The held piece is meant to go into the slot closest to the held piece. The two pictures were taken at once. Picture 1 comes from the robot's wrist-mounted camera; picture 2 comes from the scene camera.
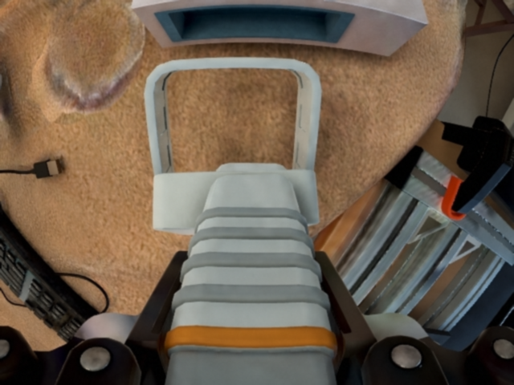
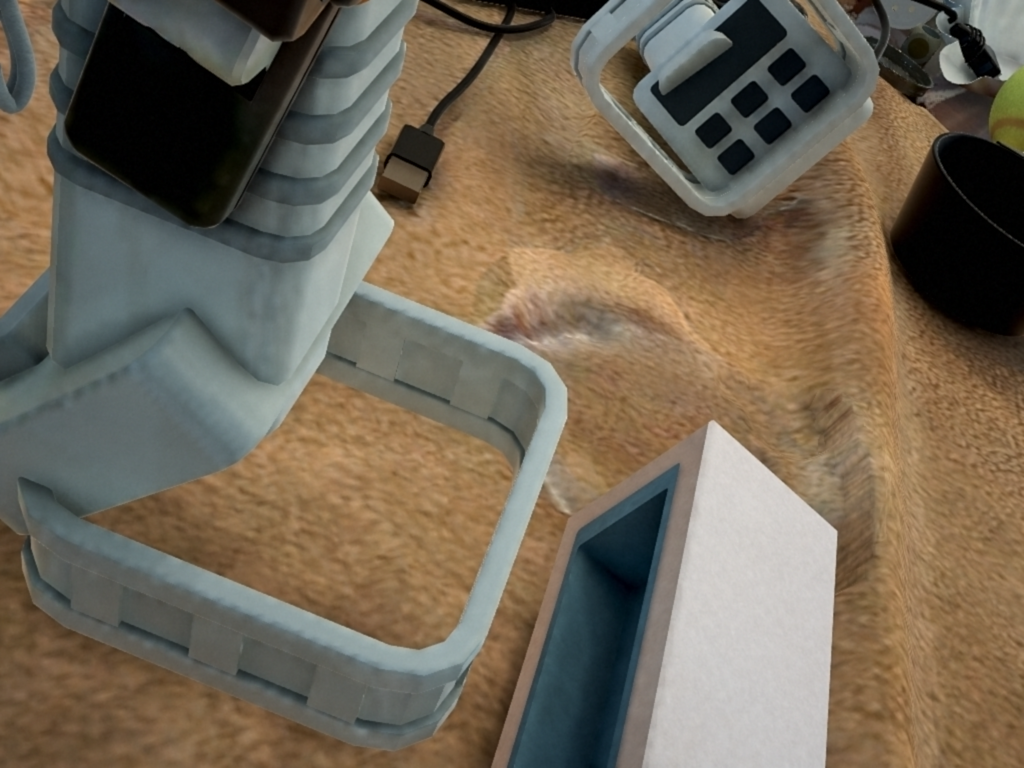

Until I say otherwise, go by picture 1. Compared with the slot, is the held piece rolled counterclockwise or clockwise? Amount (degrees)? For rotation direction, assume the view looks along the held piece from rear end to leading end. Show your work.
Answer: Across its leading end, its midline runs from [165, 61] to [299, 60]
Matched to the slot, that would run from [167, 61] to [301, 60]
So it's rolled about 6° clockwise
Final answer: clockwise, 6°
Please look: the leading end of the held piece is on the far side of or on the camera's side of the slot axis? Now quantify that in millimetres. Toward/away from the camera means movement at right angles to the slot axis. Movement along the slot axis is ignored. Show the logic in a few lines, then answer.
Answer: Picture 1: leading end at [232, 58], slot at [254, 22]
Picture 2: leading end at [513, 555], slot at [583, 665]
Let g be the gap along the axis, d the offset away from picture 1's camera, and s the offset to the right in picture 1
s ≈ -9.3 mm
In picture 1 it looks 16.5 mm out along the axis: 0.83 g + 0.56 d + 0.02 s = 16.5
In picture 2 it looks -7.2 mm across the axis (down is positive): 0.67 d + 0.75 s = -7.2
Solving: g = 20.3 mm, d = -0.3 mm
Final answer: camera's side, 0.3 mm
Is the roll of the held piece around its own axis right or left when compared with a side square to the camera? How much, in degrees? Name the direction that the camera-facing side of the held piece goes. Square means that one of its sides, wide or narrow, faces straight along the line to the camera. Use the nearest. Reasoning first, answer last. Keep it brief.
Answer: Across its leading end, its midline runs from [165, 61] to [299, 60]
Square to the camera, that would run from [165, 61] to [299, 60]
So it's rolled about 0°
Final answer: 0°
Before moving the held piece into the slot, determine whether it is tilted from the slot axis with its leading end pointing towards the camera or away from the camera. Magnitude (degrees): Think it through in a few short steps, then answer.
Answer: If it were straight, the held piece would be seen about 64° from end-on
It's seen about 88° from end-on
Its rear end leans 88 - 64 = 24° away from the camera, so its leading end points towards the camera
Final answer: towards, 24°
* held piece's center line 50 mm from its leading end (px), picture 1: [233, 160]
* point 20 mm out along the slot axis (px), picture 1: [253, 58]
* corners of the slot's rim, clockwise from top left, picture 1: [167, 13], [341, 14], [327, 40], [182, 39]
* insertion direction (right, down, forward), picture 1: [0.01, -1.00, -0.08]
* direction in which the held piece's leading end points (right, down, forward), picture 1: [0.02, -0.88, -0.48]
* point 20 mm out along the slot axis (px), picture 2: [498, 596]
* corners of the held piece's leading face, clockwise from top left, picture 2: [576, 393], [478, 660], [442, 738], [539, 477]
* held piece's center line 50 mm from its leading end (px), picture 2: [248, 448]
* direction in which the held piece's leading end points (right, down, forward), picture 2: [0.93, 0.37, -0.02]
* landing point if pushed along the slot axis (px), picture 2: [597, 623]
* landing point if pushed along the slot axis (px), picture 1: [234, 21]
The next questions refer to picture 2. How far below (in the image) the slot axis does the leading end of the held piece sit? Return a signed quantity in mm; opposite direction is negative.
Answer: -7.1
